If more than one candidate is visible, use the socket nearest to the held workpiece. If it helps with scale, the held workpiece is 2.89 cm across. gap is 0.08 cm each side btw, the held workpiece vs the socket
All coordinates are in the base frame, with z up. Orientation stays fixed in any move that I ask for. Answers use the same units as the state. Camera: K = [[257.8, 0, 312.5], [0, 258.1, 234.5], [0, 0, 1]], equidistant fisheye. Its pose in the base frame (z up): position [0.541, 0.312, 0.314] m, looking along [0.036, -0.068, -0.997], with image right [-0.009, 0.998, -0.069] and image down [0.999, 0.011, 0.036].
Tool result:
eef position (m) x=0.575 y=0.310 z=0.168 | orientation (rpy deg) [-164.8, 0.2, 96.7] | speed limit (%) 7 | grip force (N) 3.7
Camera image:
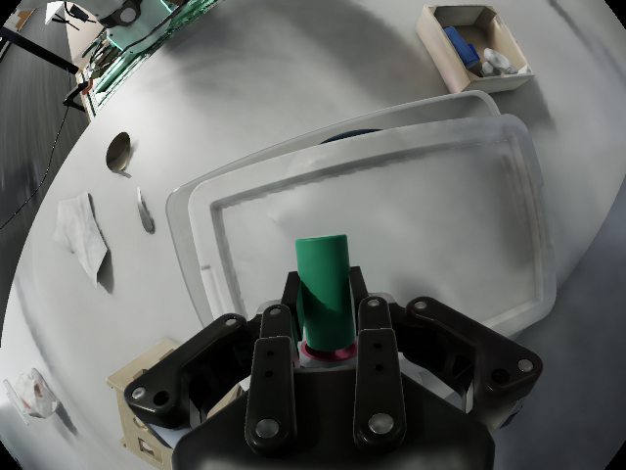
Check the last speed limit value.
7%
